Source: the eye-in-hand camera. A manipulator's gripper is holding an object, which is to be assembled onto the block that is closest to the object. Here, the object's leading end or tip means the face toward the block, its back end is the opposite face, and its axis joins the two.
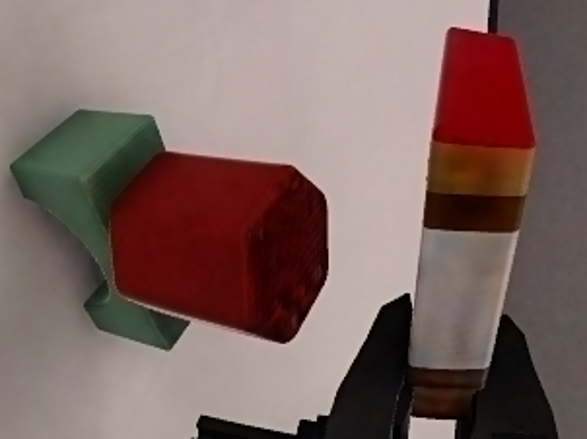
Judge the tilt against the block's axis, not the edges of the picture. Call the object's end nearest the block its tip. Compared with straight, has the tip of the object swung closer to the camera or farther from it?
closer

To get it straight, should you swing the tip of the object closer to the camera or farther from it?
farther

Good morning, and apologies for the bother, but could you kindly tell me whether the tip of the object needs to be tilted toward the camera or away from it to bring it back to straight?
Away

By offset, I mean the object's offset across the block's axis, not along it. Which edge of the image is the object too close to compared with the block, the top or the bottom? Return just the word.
top
